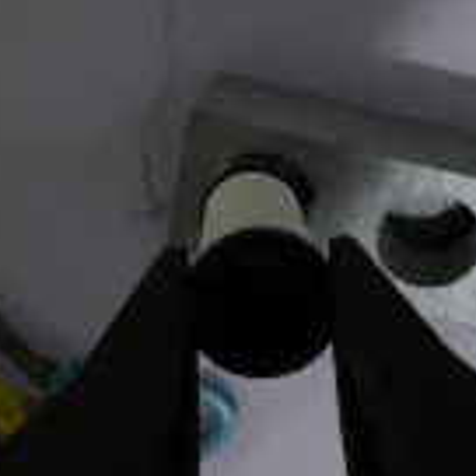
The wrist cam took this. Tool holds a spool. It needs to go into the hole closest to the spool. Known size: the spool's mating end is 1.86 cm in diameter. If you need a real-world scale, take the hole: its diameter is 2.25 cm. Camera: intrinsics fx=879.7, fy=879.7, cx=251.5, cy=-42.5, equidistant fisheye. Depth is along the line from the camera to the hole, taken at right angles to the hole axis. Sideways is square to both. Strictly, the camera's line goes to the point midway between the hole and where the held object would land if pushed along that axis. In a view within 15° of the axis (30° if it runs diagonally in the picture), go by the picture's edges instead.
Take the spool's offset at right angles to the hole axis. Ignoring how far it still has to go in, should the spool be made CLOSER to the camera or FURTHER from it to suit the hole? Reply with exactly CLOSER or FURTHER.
FURTHER
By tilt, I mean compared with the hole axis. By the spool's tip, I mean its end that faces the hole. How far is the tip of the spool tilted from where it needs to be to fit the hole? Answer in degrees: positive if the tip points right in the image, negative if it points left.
-5°
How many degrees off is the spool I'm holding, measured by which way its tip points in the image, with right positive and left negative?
-5°
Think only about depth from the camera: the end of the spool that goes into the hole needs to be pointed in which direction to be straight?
Toward the camera
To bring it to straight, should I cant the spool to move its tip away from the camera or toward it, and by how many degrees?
Tip toward the camera, 16°
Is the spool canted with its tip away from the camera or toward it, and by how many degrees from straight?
Tip away from the camera, 16°
